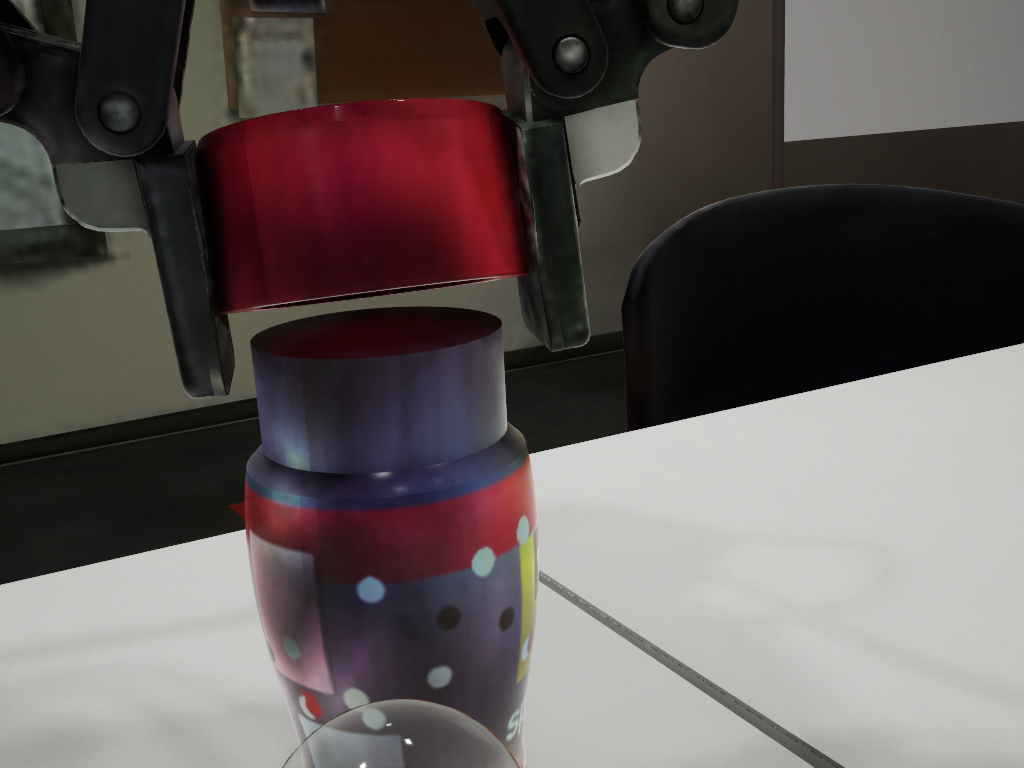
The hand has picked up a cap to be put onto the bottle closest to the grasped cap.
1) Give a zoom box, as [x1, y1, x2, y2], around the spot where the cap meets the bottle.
[20, 0, 530, 510]
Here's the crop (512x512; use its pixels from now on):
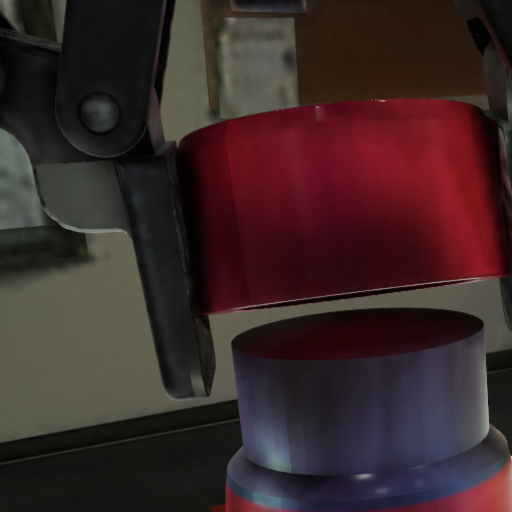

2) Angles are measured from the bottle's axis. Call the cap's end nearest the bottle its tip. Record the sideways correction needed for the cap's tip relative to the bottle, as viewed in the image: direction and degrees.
Left, 3°

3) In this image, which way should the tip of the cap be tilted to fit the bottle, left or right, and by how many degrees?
Left, 3 degrees

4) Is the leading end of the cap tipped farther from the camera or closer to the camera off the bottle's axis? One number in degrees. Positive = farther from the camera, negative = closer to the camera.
-10

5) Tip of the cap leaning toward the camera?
Yes

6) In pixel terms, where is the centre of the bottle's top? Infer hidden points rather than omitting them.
(359, 331)

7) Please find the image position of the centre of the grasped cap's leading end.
(357, 295)

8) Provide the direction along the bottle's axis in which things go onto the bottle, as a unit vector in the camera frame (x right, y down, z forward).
[0.05, 0.97, 0.25]

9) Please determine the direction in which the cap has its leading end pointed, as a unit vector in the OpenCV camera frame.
[0.13, 0.99, 0.08]

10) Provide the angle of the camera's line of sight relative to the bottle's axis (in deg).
79°

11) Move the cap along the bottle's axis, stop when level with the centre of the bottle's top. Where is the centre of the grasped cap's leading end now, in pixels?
(360, 331)
